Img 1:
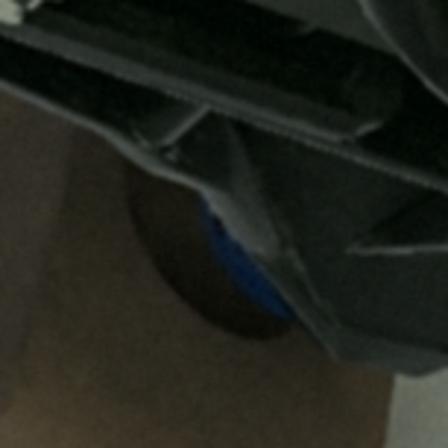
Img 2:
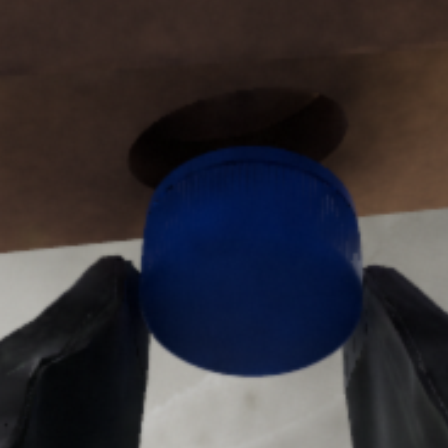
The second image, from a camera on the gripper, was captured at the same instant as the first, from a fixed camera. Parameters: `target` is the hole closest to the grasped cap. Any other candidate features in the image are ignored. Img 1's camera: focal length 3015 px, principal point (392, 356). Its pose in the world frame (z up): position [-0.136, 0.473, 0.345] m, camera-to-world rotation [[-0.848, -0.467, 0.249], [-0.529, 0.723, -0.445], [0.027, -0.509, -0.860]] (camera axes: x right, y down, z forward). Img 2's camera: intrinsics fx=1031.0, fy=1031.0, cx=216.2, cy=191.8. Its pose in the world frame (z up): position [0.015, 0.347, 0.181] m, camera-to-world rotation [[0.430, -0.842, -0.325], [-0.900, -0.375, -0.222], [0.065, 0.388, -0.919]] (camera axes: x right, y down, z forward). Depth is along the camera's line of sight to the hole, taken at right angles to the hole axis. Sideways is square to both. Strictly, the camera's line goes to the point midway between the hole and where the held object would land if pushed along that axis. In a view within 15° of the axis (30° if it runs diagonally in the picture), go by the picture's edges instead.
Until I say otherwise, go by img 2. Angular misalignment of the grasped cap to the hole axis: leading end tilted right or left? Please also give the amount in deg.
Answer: 8.1 deg right
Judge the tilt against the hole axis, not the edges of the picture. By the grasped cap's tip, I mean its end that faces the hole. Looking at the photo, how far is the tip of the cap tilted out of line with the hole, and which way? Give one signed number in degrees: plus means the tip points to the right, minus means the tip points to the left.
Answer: 8.1°
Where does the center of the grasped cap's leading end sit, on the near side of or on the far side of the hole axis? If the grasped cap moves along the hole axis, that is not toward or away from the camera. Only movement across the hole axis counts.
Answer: Far side
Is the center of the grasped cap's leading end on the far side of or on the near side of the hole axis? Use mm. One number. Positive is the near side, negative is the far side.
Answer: -7.1
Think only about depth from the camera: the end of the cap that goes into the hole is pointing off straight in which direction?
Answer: Away from the camera
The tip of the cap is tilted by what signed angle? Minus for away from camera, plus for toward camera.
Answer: -23.9°
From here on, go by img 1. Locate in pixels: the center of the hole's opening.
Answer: (223, 221)
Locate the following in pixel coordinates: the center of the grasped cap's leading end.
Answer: (319, 211)
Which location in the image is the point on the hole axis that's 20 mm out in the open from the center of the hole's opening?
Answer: (340, 143)
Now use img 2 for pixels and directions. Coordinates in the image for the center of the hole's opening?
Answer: (238, 146)
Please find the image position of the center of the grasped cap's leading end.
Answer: (251, 226)
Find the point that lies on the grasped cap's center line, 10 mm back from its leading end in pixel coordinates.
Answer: (251, 280)
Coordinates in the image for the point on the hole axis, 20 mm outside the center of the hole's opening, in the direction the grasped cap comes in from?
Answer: (267, 284)
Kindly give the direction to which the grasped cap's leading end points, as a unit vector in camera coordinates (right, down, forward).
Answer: [0.02, -0.68, 0.73]
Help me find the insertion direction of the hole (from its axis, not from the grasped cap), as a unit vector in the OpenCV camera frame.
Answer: [-0.18, -0.89, 0.41]
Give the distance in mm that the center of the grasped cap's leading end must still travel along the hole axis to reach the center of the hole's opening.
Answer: 8.9 mm
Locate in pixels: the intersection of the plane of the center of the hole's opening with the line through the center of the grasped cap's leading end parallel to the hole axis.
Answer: (239, 169)
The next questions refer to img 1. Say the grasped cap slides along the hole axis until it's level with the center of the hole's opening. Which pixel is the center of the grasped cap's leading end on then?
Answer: (268, 244)
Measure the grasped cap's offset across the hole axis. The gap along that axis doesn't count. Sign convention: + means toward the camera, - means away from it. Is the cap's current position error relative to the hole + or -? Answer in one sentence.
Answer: The error is -.
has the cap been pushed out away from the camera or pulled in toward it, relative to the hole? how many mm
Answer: pushed out away from the camera, 4.9 mm
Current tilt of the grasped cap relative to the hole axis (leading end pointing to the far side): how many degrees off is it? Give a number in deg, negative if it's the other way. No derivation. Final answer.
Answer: +23.4
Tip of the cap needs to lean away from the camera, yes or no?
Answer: No
